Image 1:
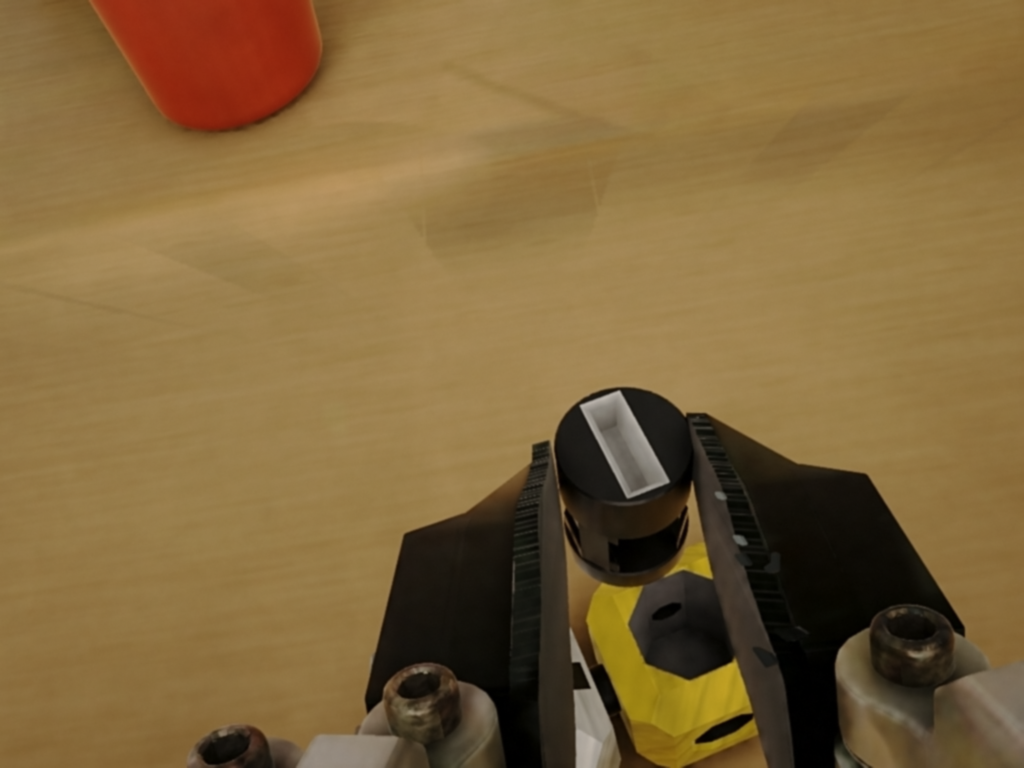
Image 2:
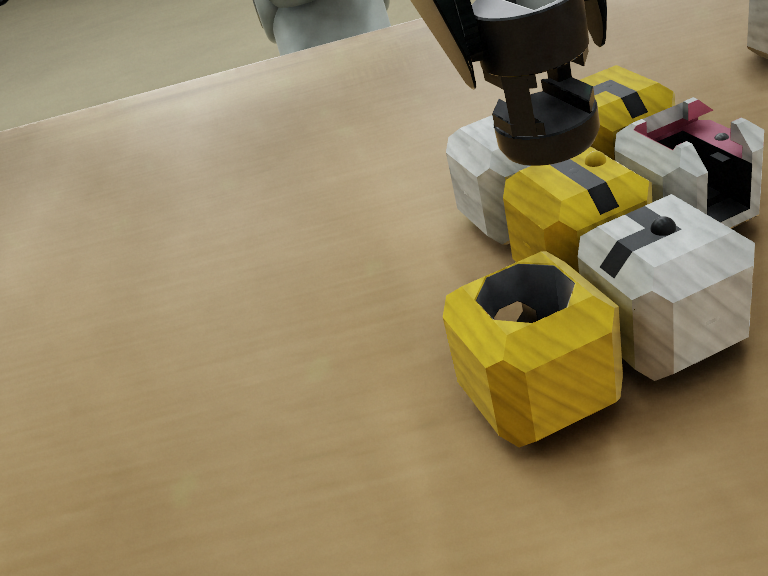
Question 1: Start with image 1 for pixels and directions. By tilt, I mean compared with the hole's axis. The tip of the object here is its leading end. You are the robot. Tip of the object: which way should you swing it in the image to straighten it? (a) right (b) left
a

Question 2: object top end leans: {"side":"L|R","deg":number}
{"side":"R","deg":3}

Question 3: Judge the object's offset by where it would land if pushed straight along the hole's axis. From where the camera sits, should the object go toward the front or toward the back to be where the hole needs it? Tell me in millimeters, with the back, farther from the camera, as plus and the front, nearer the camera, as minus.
-0.7 mm

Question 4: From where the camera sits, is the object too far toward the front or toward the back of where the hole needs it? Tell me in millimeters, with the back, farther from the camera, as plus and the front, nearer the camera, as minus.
+0.7 mm

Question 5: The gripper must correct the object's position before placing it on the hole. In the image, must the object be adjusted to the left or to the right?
To the right
